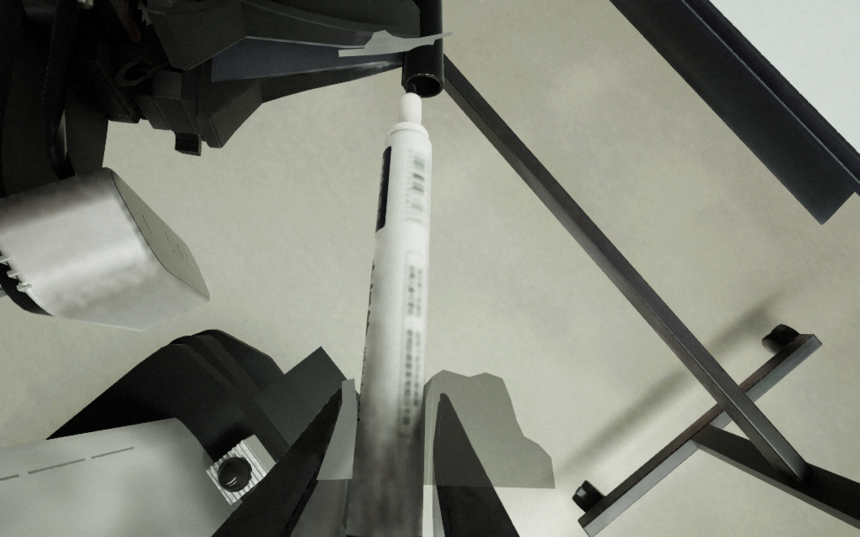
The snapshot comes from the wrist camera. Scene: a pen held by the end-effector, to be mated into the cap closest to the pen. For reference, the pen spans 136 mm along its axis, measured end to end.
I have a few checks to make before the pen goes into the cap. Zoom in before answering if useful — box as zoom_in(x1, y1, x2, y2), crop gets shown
zoom_in(310, 20, 470, 180)
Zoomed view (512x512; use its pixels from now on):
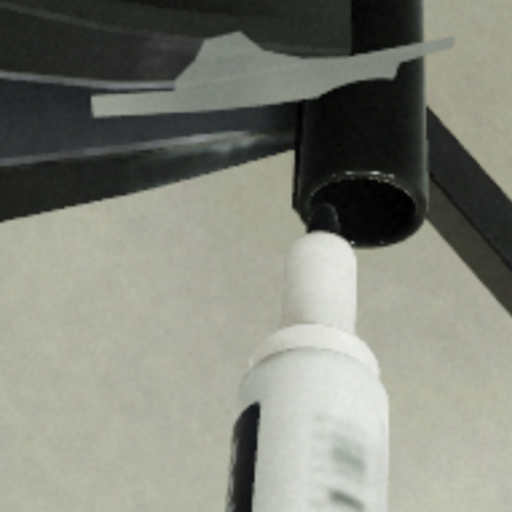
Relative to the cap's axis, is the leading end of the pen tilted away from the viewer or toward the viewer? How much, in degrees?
away, 15°
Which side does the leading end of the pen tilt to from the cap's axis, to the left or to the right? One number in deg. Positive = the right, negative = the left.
1
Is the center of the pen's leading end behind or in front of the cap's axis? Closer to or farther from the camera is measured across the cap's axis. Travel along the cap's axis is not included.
in front
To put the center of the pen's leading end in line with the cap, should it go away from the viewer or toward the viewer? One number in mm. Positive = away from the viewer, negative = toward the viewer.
4.4
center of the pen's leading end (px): (324, 206)
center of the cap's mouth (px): (362, 213)
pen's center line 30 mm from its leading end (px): (311, 428)
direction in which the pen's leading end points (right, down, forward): [0.02, -0.90, 0.44]
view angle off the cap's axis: 57°
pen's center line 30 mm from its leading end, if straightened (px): (315, 472)
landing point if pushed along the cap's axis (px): (325, 186)
